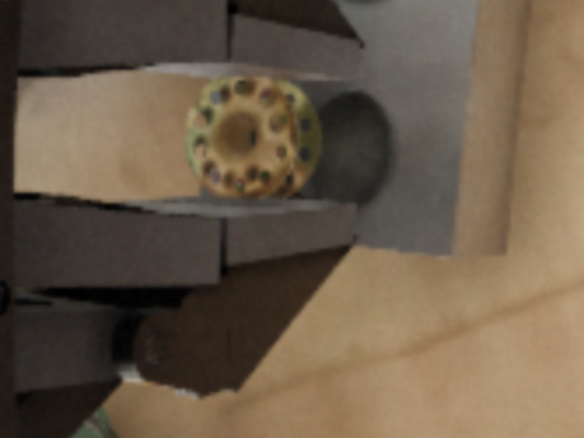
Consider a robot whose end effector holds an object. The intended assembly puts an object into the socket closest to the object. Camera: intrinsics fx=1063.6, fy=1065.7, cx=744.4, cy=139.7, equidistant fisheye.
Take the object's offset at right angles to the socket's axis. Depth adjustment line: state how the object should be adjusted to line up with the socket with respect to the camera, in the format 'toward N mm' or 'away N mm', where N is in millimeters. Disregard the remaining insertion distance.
toward 5.3 mm
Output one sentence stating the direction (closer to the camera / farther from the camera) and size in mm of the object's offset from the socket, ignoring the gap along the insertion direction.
The object is 5.3 mm farther from the camera.
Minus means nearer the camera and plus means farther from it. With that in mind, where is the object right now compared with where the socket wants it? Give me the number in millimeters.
+5.3 mm
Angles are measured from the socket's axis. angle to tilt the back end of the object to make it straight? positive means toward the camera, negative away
-9°
